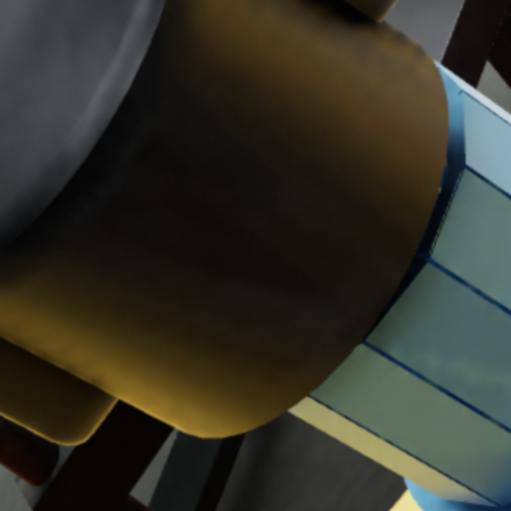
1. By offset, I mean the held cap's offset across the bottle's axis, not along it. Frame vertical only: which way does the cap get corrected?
Toward the top
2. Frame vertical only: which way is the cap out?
Toward the bottom
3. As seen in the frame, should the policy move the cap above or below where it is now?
Above
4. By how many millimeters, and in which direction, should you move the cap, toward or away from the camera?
1.5 mm away from the camera
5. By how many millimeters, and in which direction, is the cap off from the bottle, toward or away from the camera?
1.5 mm toward the camera
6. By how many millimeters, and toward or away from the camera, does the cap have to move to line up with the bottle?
1.5 mm away from the camera.
